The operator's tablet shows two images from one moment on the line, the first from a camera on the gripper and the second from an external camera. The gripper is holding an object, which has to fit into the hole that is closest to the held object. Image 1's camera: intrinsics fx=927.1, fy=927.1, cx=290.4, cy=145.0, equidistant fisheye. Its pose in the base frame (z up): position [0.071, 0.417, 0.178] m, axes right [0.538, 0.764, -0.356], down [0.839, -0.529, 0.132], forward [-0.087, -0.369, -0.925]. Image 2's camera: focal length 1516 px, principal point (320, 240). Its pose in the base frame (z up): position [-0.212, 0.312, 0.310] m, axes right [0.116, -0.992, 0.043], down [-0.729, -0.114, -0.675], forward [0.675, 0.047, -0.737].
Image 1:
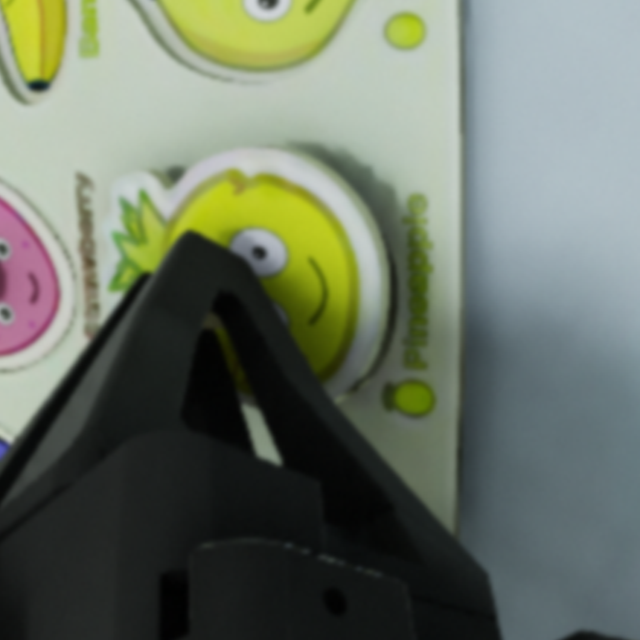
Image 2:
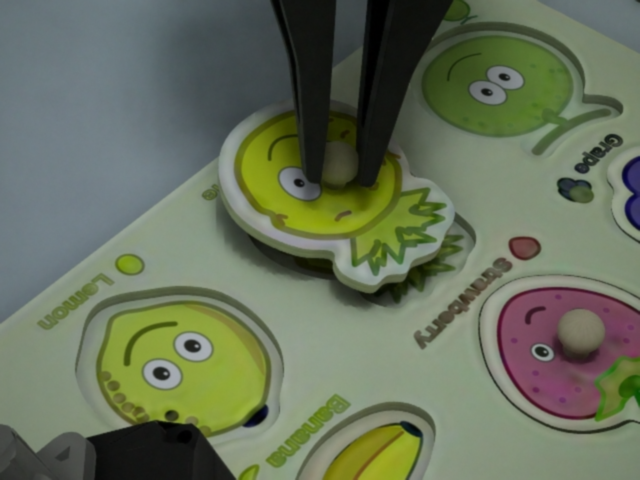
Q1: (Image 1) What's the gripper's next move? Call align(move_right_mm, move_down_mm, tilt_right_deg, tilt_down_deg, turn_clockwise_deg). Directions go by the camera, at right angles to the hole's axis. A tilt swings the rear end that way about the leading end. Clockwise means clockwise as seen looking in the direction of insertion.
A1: align(-3.6, 6.5, 8, 2, 0)
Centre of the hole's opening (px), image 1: (246, 290)
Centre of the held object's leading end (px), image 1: (237, 278)
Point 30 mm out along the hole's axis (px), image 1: (181, 334)
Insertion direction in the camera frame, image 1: [0.36, -0.13, 0.93]
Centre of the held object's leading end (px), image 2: (334, 194)
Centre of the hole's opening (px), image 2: (357, 220)
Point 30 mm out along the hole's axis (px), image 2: (364, 142)
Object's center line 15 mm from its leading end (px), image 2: (342, 159)
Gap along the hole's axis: 13 mm
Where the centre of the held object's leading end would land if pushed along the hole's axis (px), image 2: (331, 226)
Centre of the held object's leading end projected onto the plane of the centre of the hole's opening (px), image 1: (262, 262)
